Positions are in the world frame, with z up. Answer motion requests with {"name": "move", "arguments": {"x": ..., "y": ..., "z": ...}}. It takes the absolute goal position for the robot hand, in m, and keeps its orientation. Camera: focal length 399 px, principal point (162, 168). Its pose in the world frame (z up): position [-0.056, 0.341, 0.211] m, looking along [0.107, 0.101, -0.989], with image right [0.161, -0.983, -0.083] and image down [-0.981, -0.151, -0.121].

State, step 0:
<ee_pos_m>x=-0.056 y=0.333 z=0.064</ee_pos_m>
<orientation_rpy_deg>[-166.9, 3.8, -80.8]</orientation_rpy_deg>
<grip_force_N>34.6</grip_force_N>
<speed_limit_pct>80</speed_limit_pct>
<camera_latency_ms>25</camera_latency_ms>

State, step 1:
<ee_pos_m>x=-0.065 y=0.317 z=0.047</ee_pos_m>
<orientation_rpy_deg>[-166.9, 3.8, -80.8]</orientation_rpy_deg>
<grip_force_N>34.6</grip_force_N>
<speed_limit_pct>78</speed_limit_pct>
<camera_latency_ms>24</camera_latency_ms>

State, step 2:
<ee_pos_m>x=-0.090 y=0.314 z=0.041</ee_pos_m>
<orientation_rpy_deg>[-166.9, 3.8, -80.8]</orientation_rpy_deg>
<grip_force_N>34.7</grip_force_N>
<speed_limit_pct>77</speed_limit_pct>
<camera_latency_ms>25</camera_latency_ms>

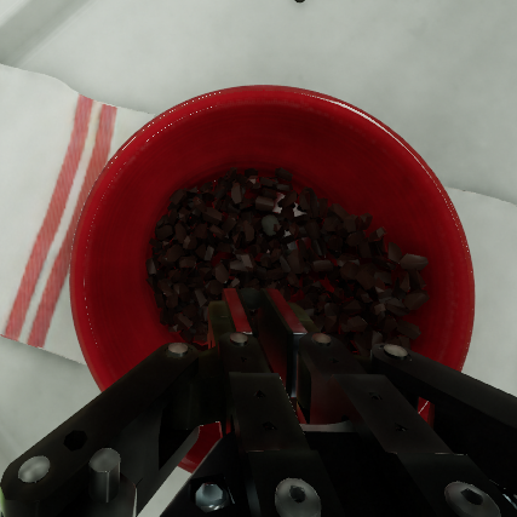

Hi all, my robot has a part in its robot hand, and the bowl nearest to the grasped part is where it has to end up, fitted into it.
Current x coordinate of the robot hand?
-0.090 m
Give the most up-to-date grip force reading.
34.7 N
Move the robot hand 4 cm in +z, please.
{"name": "move", "arguments": {"x": -0.090, "y": 0.314, "z": 0.081}}
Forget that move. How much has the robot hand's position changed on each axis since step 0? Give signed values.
x=-0.034 y=-0.019 z=-0.023
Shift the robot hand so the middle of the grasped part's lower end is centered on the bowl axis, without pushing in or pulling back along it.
{"name": "move", "arguments": {"x": -0.083, "y": 0.308, "z": 0.041}}
